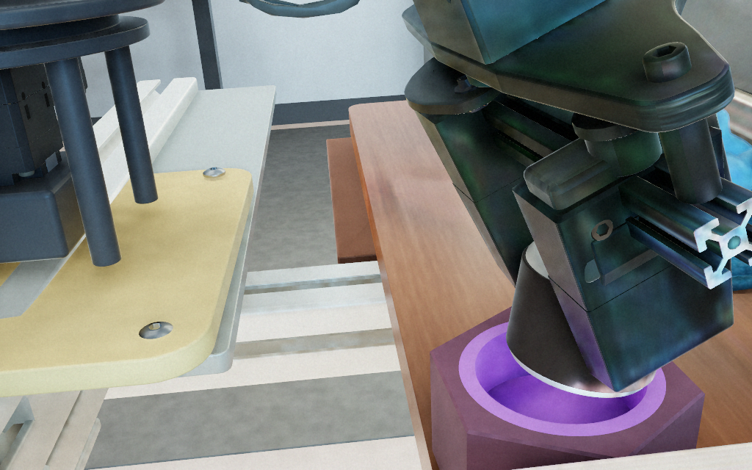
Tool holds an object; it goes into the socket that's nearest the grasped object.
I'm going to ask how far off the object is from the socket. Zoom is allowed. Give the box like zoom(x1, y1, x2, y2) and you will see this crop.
zoom(350, 100, 720, 470)
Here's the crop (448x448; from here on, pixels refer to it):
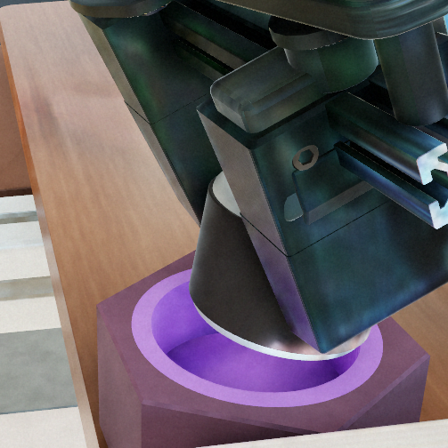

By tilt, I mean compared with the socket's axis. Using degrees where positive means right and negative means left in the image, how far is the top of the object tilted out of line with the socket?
8°

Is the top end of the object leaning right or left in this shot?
Right.

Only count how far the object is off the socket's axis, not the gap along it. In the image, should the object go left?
Yes

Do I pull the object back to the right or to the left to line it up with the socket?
left

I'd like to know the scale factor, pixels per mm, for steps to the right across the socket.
5.5

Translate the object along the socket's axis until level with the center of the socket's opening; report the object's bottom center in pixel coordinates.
(273, 333)

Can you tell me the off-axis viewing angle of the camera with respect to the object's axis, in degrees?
62 degrees

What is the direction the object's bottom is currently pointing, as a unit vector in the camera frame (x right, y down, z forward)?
[-0.11, 0.93, 0.36]

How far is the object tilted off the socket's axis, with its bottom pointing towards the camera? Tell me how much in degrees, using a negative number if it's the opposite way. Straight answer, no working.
+5

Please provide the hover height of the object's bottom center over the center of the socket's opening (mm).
4.1 mm

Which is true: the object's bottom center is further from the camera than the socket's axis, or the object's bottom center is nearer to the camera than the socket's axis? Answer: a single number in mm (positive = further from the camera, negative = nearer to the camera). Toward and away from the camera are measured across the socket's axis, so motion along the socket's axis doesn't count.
-1.7

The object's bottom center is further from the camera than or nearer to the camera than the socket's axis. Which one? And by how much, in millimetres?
nearer, 1.7 mm

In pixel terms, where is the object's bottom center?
(274, 315)

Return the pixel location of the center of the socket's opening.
(253, 326)

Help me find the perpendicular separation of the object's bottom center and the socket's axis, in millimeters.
4.0 mm
